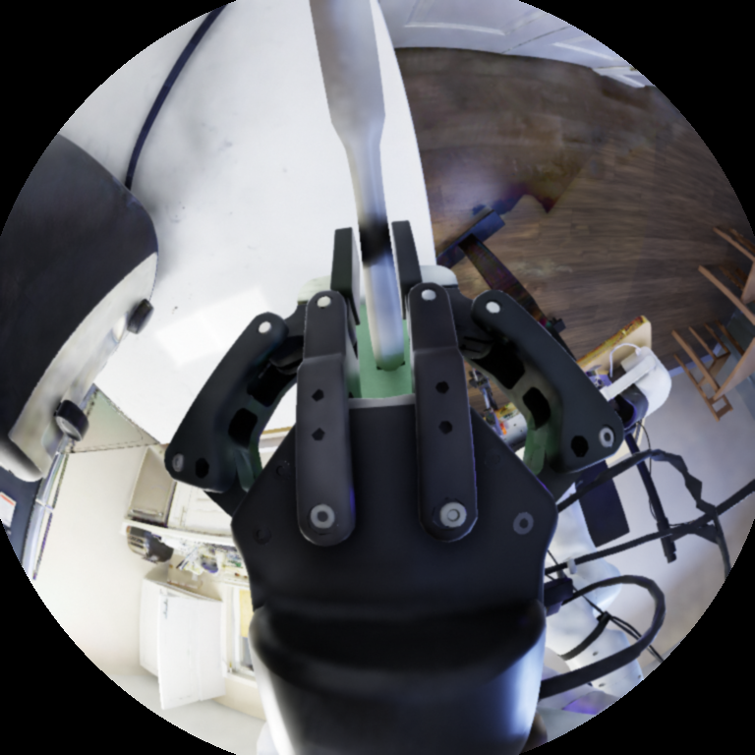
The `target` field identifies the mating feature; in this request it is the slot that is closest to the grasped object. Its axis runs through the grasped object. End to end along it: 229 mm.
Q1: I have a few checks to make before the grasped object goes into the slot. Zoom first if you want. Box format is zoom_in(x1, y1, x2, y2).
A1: zoom_in(320, 260, 450, 390)
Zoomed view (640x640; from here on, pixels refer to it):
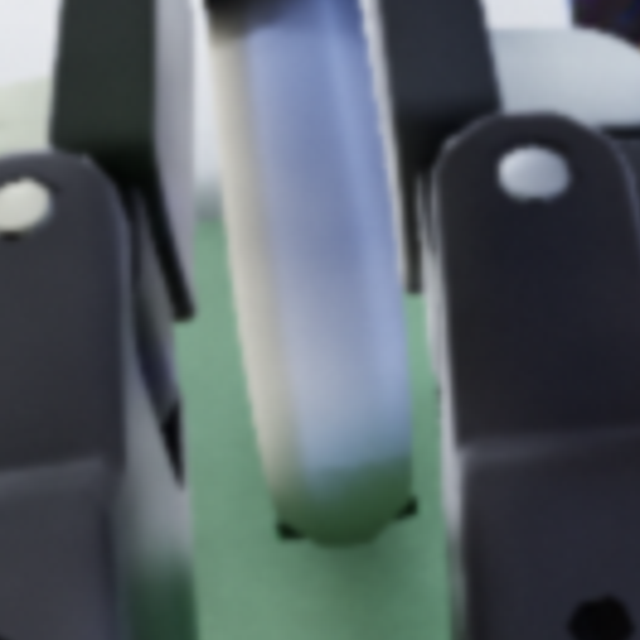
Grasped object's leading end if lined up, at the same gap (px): (343, 508)

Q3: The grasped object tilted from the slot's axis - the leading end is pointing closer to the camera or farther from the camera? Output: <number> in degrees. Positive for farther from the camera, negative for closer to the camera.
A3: 1

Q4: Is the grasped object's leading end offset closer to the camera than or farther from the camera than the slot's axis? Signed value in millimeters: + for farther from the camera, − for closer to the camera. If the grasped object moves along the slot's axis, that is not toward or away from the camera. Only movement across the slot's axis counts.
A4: -5
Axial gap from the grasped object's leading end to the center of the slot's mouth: 2 mm
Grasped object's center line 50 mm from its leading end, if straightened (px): (253, 196)
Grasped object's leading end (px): (346, 540)
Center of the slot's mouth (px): (346, 520)
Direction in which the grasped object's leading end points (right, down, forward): [0.11, 0.66, 0.74]

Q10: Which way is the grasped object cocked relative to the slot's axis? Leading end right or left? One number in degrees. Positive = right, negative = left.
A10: -6
